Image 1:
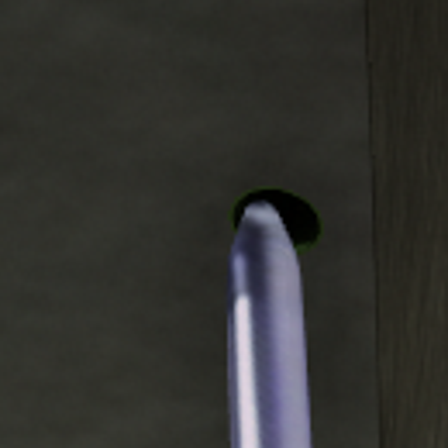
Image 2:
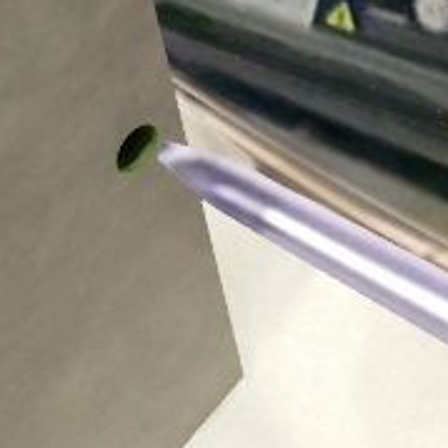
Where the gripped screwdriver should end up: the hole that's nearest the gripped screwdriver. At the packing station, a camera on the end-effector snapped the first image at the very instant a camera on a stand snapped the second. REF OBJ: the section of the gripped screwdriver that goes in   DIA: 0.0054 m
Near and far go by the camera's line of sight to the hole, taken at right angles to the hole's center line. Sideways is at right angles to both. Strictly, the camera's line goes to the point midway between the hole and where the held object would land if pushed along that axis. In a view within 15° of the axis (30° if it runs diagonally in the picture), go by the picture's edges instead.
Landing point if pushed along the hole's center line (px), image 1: (274, 176)
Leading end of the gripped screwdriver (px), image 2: (163, 150)
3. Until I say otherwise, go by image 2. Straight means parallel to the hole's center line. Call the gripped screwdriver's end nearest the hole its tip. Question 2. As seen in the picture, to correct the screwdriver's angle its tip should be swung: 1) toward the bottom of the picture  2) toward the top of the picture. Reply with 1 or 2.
2
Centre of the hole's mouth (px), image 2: (137, 148)
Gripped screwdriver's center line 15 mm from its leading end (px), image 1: (267, 337)
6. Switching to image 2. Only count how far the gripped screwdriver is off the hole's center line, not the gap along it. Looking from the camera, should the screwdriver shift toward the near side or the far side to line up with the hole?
Far side
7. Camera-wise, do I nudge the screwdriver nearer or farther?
farther
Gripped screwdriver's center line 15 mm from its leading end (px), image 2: (295, 223)
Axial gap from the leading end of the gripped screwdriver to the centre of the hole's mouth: 5.3 mm
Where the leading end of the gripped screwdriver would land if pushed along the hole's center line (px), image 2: (130, 124)
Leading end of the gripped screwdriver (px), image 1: (260, 211)
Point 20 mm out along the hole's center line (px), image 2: (276, 263)
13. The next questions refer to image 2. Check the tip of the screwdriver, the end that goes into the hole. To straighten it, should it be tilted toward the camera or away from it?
Away from it
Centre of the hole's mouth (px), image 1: (276, 222)
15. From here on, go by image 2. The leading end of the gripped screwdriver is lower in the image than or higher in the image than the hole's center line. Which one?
Higher
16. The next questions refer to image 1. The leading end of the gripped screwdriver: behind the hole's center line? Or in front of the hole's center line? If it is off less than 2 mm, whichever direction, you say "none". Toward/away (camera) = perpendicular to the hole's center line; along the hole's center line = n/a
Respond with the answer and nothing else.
In front
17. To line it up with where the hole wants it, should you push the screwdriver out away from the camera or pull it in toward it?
Push out
